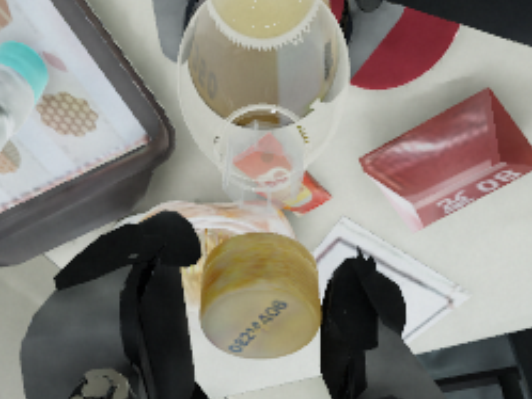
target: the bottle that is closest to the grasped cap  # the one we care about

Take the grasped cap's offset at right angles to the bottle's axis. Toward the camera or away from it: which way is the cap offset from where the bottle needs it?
Away
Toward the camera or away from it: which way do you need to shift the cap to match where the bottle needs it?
Toward
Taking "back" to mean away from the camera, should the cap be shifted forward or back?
forward
